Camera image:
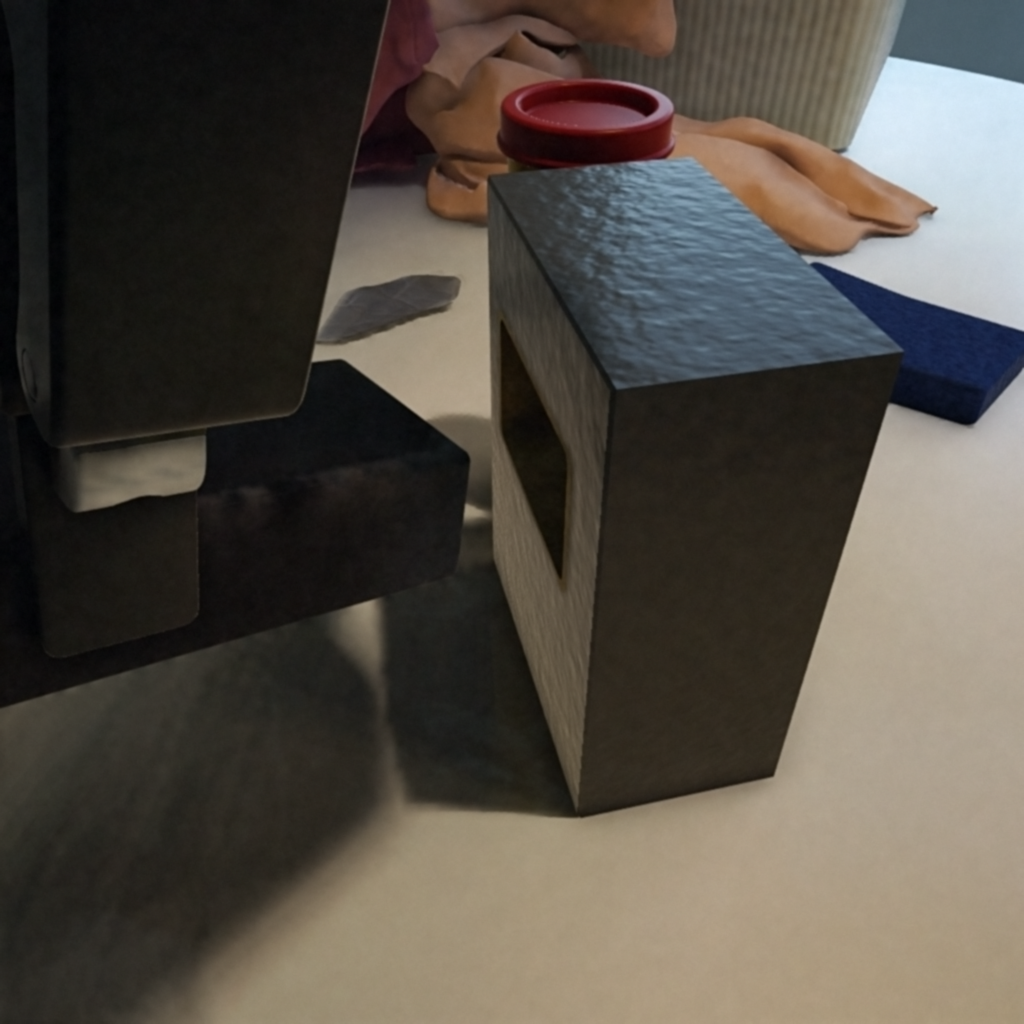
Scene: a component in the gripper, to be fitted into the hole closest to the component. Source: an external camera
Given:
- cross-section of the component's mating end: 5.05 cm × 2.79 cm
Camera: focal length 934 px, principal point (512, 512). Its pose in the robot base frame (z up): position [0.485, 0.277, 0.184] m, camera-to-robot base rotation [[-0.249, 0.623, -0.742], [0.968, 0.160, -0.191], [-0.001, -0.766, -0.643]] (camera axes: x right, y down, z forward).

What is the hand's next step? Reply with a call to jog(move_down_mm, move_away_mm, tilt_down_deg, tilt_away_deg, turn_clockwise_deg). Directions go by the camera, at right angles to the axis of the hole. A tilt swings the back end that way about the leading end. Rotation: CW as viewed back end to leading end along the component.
jog(-0.1, 0.0, -3, 25, 6)

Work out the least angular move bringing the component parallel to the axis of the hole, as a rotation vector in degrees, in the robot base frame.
[11, 6, -22]

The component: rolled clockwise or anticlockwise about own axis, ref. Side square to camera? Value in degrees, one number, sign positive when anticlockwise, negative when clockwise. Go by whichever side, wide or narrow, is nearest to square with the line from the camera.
-31

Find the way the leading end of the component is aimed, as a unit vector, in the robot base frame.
[-0.75, 0.63, -0.21]

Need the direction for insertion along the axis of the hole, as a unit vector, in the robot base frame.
[-0.47, 0.88, 0.00]

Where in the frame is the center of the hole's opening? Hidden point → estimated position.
(529, 442)

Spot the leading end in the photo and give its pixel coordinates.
(401, 461)

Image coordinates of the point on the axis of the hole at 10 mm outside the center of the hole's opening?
(482, 449)

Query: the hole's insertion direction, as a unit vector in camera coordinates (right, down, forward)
[0.97, -0.15, 0.18]

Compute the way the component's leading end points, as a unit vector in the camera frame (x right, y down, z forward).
[0.80, -0.20, 0.57]

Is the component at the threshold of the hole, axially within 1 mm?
No

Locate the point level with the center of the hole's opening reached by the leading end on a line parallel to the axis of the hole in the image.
(529, 443)

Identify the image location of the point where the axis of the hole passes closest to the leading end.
(401, 460)
